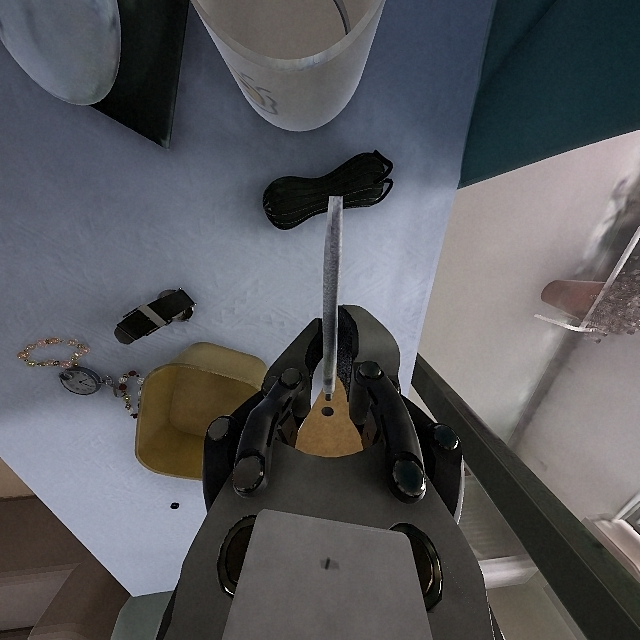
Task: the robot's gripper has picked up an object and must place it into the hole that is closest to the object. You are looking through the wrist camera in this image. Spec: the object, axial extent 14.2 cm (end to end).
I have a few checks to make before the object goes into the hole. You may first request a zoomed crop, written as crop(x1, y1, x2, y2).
crop(270, 350, 370, 450)
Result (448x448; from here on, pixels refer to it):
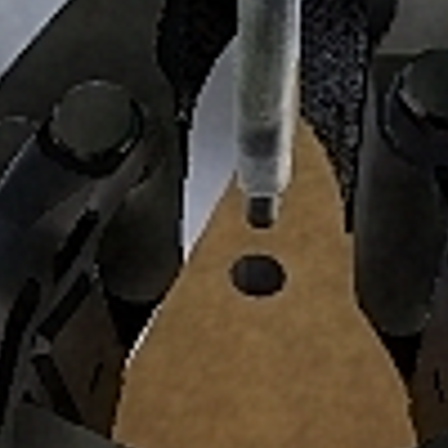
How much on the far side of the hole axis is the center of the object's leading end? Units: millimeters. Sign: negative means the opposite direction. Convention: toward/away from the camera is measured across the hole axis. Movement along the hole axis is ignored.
-3.8
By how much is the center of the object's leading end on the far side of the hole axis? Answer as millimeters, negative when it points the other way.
-3.8
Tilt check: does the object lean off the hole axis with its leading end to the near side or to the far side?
Far side
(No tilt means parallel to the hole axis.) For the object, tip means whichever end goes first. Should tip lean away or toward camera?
toward
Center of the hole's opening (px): (258, 275)
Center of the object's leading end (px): (261, 215)
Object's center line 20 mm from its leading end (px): (264, 140)
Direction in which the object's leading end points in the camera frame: [0.00, 0.85, 0.52]
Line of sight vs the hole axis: 44 deg
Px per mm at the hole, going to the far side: 4.0
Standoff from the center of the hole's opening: 18.6 mm
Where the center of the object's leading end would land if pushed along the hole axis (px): (255, 290)
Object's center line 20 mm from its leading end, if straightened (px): (267, 126)
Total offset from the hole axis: 3.8 mm
